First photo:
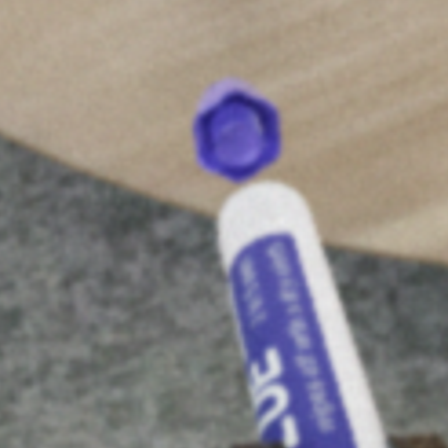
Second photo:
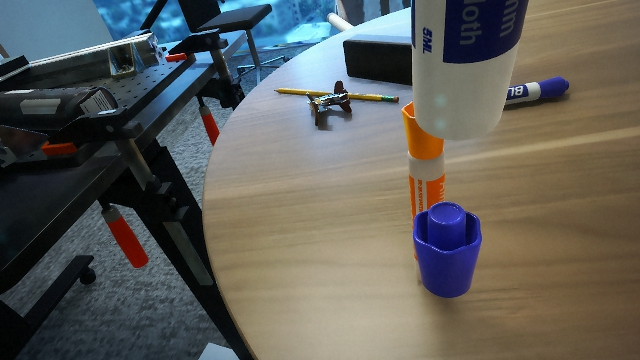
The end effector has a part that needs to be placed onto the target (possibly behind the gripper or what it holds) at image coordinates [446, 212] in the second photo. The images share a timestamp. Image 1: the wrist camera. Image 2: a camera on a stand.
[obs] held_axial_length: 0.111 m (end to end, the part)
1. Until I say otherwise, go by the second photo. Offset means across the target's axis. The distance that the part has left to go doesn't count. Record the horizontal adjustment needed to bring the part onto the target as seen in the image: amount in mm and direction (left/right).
1.8 mm left
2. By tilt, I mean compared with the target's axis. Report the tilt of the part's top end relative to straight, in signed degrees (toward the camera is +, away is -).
+13°
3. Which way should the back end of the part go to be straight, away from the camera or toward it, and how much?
Away from the camera, 13 degrees.
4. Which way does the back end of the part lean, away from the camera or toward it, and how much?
Toward the camera, 13 degrees.
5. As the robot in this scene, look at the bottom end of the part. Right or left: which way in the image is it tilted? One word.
left
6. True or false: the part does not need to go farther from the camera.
False
